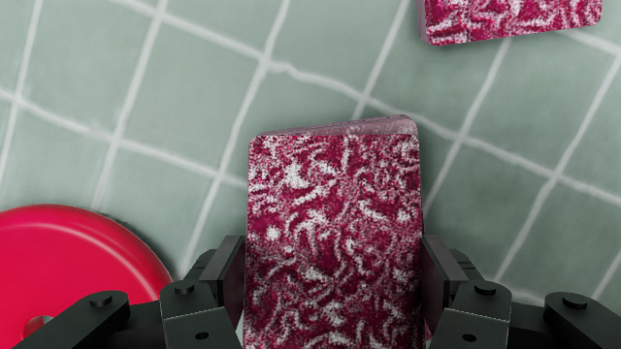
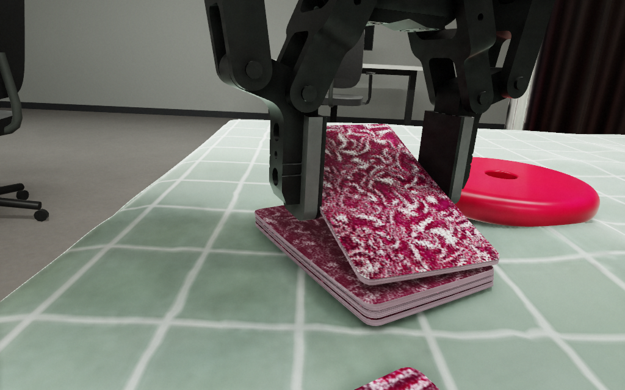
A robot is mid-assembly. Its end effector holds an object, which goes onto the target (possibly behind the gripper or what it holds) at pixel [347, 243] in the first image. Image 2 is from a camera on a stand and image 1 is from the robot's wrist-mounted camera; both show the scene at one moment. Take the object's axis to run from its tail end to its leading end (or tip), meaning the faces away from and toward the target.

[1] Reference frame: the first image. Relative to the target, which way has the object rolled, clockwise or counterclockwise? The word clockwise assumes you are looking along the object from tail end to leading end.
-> clockwise
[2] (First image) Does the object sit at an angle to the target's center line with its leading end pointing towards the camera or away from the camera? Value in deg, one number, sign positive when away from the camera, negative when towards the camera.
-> 22
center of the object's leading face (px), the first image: (332, 264)
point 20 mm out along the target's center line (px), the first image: (350, 265)
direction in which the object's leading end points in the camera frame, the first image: [0.05, 0.18, 0.98]
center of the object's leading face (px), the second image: (376, 191)
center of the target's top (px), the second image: (359, 235)
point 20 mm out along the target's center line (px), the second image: (363, 189)
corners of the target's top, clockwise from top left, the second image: (251, 210), (354, 194), (500, 268), (369, 312)
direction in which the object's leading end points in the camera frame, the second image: [-0.22, 0.76, 0.61]
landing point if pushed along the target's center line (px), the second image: (372, 233)
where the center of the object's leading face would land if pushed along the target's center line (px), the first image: (330, 244)
